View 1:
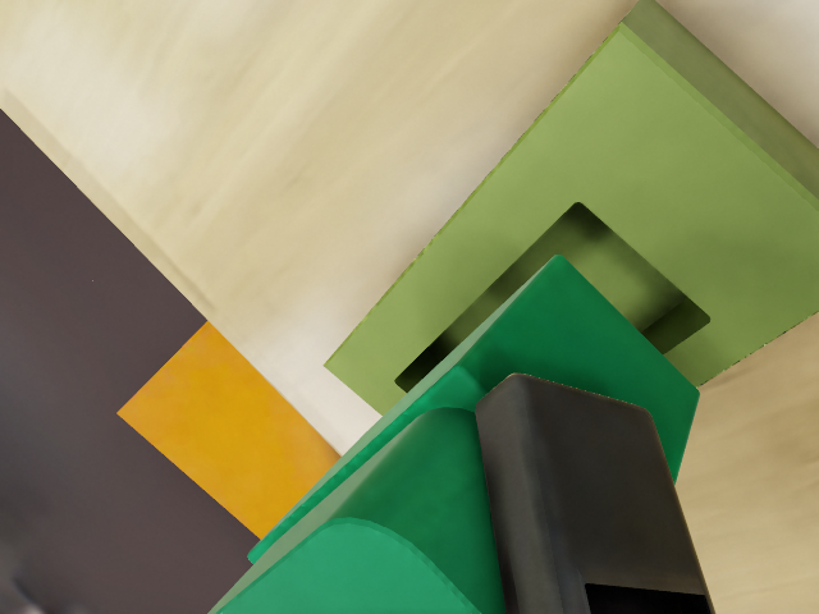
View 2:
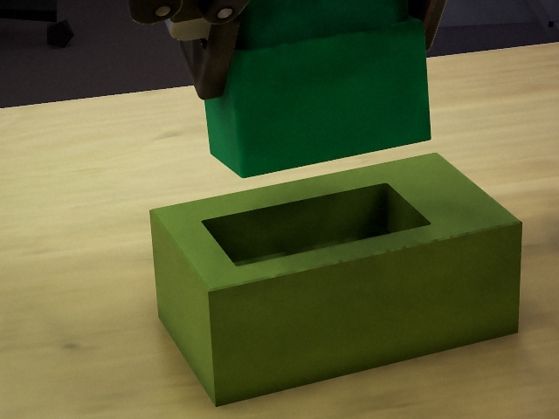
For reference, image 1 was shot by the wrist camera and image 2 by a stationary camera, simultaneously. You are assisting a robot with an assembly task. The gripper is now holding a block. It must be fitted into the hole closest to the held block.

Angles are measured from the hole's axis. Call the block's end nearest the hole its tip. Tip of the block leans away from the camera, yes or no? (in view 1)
Yes
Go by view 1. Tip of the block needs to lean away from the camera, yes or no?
No
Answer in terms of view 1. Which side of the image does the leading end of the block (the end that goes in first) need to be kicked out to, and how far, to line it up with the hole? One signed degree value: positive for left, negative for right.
7°
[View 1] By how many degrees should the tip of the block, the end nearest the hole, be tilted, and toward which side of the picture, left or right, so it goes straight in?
7° to the left
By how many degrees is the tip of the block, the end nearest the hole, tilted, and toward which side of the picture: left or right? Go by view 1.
7° to the right
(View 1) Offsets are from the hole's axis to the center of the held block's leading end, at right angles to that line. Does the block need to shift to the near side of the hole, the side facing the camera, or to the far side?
far
